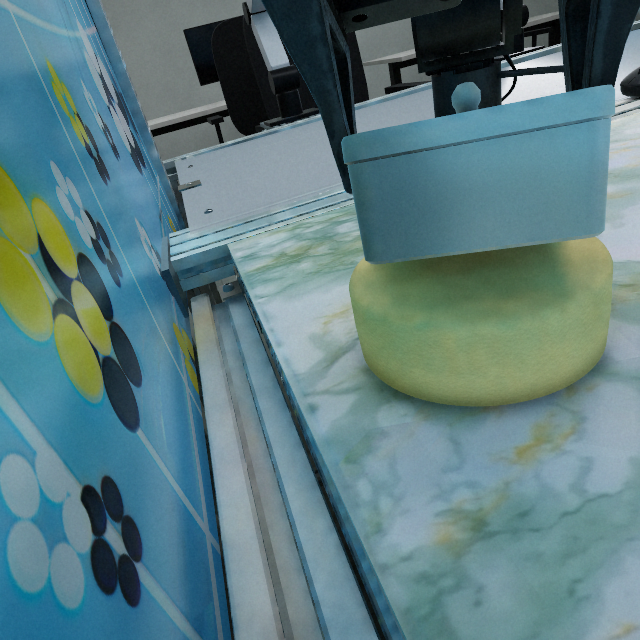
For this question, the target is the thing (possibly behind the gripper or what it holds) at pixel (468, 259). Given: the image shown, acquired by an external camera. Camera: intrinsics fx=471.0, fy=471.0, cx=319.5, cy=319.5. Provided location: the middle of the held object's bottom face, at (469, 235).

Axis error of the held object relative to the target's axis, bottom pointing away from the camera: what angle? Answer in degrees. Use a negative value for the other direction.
-14
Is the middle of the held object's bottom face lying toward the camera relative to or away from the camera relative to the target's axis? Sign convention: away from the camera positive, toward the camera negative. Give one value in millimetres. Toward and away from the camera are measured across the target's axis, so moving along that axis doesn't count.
-1
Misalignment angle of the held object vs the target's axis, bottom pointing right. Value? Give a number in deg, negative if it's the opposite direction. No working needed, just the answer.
0
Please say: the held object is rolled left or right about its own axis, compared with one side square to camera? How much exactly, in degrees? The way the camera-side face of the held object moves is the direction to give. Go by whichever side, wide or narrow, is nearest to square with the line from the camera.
Right, 4°
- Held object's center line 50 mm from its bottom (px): (459, 101)
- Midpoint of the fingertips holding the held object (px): (464, 171)
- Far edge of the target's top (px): (465, 216)
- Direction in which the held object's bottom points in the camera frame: [0.16, 0.95, 0.28]
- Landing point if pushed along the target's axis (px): (471, 259)
